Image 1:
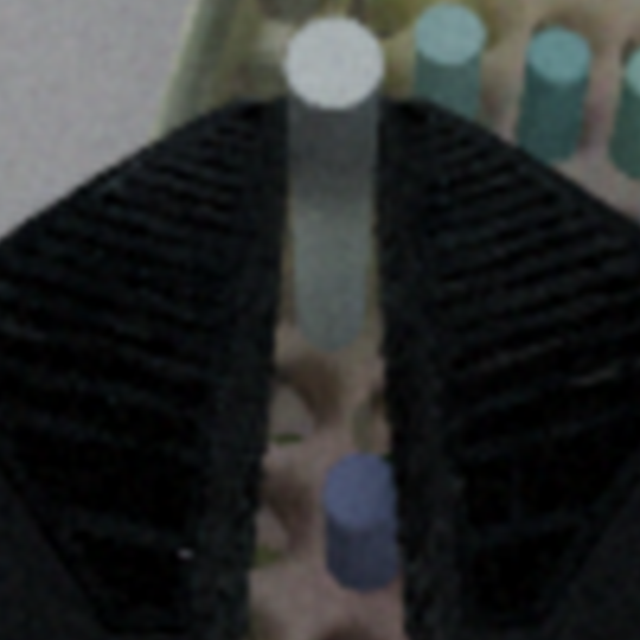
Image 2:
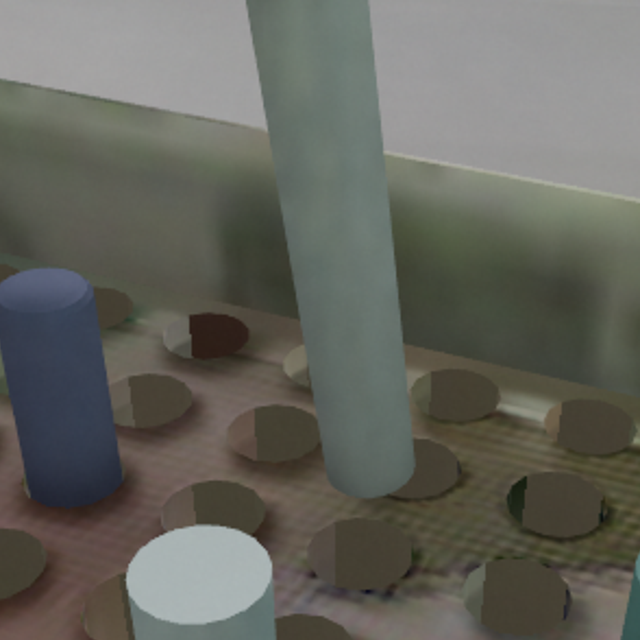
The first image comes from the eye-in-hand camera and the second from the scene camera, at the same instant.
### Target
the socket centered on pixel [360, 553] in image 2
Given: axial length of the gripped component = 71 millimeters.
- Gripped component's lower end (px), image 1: (330, 318)
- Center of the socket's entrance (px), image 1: (411, 314)
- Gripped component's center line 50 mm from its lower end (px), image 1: (332, 153)
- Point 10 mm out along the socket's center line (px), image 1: (413, 277)
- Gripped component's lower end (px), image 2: (371, 472)
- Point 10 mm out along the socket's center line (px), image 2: (360, 457)
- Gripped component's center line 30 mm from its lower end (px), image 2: (328, 154)
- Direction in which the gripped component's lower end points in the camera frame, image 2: [0.07, 0.78, 0.63]
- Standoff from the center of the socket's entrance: 1 mm
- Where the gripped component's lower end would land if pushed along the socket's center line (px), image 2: (371, 480)
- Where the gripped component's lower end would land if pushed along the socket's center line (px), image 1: (330, 321)

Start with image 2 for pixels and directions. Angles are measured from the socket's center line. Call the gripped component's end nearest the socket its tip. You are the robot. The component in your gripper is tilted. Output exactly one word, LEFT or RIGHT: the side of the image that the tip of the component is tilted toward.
RIGHT

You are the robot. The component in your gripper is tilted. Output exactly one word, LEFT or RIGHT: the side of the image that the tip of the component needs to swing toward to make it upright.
LEFT

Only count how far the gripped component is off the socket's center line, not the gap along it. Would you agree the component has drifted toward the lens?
No

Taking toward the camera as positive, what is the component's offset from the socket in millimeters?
-10 mm
